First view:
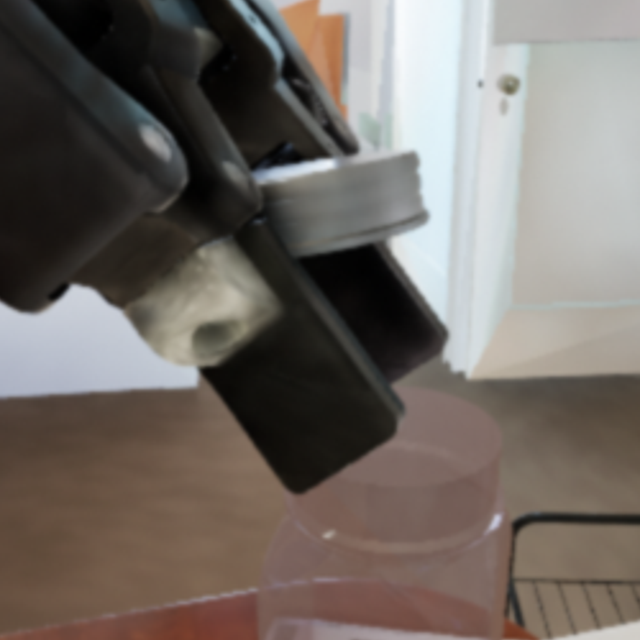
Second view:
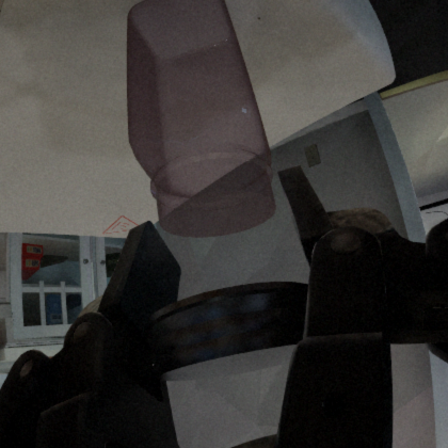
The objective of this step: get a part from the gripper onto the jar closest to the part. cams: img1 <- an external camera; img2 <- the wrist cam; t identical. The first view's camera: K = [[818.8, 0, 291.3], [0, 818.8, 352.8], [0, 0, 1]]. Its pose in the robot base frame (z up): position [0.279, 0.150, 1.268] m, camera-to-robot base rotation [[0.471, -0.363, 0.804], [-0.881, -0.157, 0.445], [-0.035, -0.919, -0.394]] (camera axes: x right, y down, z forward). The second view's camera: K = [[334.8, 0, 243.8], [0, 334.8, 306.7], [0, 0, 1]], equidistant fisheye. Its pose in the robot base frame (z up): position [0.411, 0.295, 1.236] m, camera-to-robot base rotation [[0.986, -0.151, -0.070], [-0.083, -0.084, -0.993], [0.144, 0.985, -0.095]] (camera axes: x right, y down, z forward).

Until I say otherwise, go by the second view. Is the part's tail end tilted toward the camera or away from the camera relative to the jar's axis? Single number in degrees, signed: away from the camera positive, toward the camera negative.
-10
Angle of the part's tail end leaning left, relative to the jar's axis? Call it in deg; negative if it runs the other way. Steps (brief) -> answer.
Leading end at [234, 316]
10 mm back along its center line: [242, 357]
If it were straight, that would be at [240, 358]
The difference has a component of 1.9 px right
At about 4.23 px/mm, that's 1.9 / 4.23 = 0.4 mm
Its tail end leans asin(0.4 / 10) = 2° that way, so its leading end points left
So: -2
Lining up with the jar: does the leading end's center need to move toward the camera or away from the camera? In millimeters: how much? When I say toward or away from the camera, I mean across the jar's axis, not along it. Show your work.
The second view: leading end at [234, 316], jar at [218, 217]
The first view: leading end at [303, 237], jar at [394, 429]
Let g be the gap along the axis, d the offset away from the second view's camera, and s the offset to the right in the second view
s ≈ 0.5 mm
In the second view it looks 23.8 mm out along the axis: 0.93 g + 0.36 d = 23.8
In the first view it looks -16.4 mm across the axis (right is positive): 0.89 d + 0.46 s = -16.4
Solving: g = 32.8 mm, d = -18.7 mm
So: away, 18.7 mm
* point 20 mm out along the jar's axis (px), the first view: [396, 325]
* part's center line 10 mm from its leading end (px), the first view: [294, 180]
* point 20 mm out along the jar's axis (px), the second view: [226, 279]
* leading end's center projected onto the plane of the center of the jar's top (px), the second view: [216, 192]
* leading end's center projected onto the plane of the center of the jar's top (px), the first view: [308, 404]
